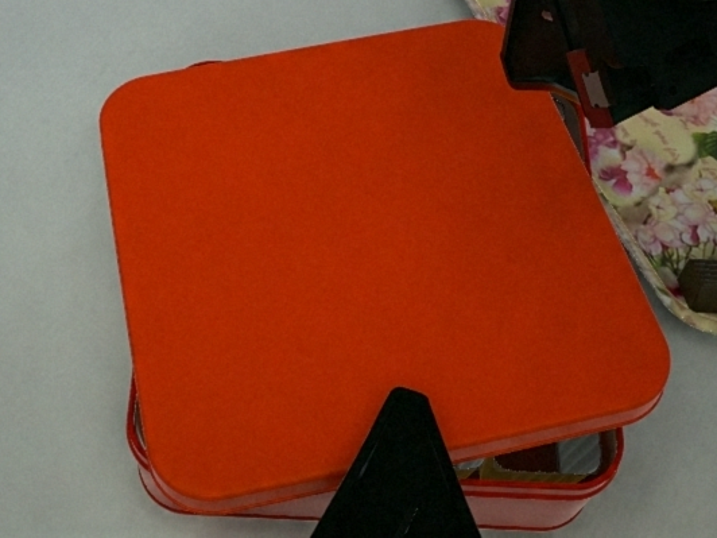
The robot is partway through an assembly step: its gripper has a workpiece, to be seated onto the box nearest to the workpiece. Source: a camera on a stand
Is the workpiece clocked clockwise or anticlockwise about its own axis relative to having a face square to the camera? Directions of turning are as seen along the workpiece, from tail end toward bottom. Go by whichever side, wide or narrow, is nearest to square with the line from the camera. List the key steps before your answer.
Across its bottom, its midline runs from (121, 287) to (587, 195)
Square to the camera, that would run from (123, 225) to (604, 256)
So it's rolled about 18° anticlockwise
Answer: Anticlockwise
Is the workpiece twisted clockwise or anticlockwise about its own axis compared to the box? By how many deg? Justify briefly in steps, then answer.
Across its bottom, its midline runs from (121, 287) to (587, 195)
Matched to the box, that would run from (121, 234) to (603, 246)
So it's rolled about 15° anticlockwise
Answer: 15° anticlockwise
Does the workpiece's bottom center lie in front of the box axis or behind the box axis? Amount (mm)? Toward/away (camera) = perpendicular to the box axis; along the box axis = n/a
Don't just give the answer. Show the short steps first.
Bottom at (359, 240), box at (375, 251)
Gap along the axis ≈ 12.4 mm
Pushed straight on, it lands at (357, 254)
Its miss has a component of 6.7 px toward the viewer
Scale that way ≈ 2.23 px/mm
Offset = 6.7 / 2.23 = 3.0 mm
Answer: 3.0 mm in front
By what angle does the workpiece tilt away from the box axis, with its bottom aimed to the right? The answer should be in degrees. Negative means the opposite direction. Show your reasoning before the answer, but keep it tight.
Bottom at (359, 240)
10 mm back along its center line: (360, 226)
If it were straight, that would be at (361, 228)
The difference has a component of 1.5 px to the left
At about 2.62 px/mm, that's 1.5 / 2.62 = 0.6 mm
Its tail end leans asin(0.6 / 10) = 3° that way, so its bottom points to the right
Answer: 3
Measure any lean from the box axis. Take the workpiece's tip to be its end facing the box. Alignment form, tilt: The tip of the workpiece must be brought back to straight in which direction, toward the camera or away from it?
The tip must be brought back 5° away from the camera.
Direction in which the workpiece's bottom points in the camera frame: [0.02, 0.60, 0.80]
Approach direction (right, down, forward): [-0.02, 0.53, 0.85]
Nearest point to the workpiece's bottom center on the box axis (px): (378, 237)
